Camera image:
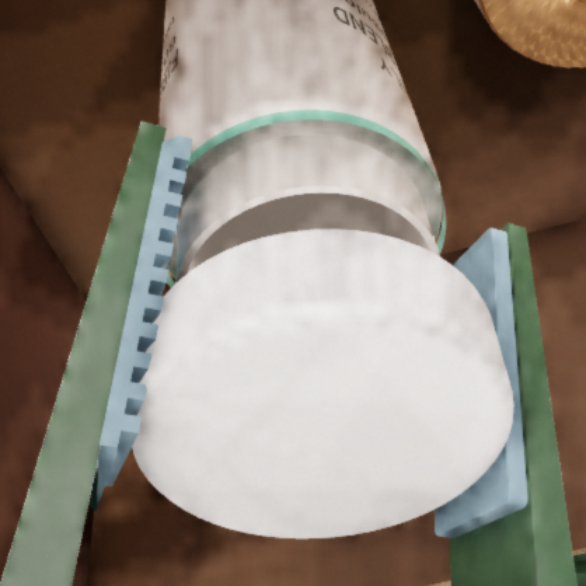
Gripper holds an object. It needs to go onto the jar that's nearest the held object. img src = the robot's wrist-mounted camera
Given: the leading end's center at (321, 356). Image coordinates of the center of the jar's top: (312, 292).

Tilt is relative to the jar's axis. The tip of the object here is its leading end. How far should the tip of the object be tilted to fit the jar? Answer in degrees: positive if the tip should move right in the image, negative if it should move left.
-4°

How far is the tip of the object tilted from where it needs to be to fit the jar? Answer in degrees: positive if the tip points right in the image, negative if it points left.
+4°
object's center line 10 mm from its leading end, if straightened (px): (330, 411)
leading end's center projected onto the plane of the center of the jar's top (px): (310, 284)

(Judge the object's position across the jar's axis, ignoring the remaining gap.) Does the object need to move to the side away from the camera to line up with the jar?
Yes
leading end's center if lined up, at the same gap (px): (323, 364)
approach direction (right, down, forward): [-0.17, -0.68, 0.72]
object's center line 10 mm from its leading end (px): (325, 411)
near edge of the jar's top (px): (296, 186)
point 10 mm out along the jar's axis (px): (319, 338)

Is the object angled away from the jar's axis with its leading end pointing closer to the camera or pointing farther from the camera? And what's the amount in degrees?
1° farther

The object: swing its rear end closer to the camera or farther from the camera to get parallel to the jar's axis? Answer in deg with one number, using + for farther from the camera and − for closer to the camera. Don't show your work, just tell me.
+1
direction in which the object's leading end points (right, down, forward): [-0.11, -0.68, 0.73]
